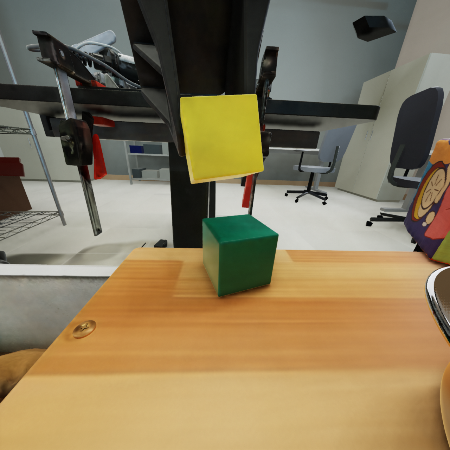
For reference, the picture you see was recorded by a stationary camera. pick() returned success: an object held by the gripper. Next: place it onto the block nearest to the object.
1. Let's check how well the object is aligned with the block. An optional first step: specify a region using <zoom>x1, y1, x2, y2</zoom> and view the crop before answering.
<zoom>60, 20, 310, 270</zoom>
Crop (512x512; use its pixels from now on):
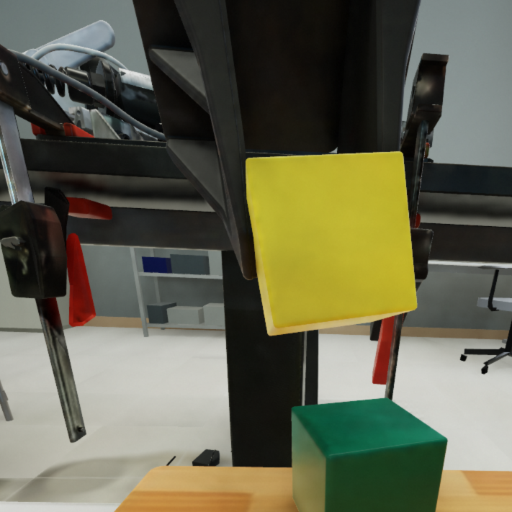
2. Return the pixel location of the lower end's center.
(333, 324)
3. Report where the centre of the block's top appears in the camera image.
(363, 420)
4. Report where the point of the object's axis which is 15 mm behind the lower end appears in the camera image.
(323, 256)
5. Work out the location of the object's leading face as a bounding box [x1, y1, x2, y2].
[267, 309, 418, 336]
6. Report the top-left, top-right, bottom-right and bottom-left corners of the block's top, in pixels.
(290, 405), (389, 396), (450, 438), (326, 456)
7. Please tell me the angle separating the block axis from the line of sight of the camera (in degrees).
68
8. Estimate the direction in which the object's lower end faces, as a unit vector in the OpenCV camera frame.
[0.14, 0.97, 0.20]
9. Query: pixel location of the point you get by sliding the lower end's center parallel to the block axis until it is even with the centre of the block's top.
(330, 410)
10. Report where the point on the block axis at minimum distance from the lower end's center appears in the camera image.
(370, 329)
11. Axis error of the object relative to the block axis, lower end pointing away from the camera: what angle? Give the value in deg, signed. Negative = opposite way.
-10
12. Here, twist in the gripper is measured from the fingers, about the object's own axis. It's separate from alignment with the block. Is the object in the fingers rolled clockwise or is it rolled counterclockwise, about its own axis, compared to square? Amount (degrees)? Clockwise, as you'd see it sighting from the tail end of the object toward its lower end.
1° counterclockwise
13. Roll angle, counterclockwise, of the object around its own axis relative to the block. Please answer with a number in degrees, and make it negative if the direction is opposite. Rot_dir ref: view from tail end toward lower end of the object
-7
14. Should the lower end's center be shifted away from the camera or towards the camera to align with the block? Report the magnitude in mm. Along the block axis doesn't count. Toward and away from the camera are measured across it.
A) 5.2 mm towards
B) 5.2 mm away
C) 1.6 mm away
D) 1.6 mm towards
A
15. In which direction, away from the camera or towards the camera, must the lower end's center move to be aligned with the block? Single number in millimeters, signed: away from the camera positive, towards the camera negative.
-5.2
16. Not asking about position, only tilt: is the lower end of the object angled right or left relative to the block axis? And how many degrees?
11° right
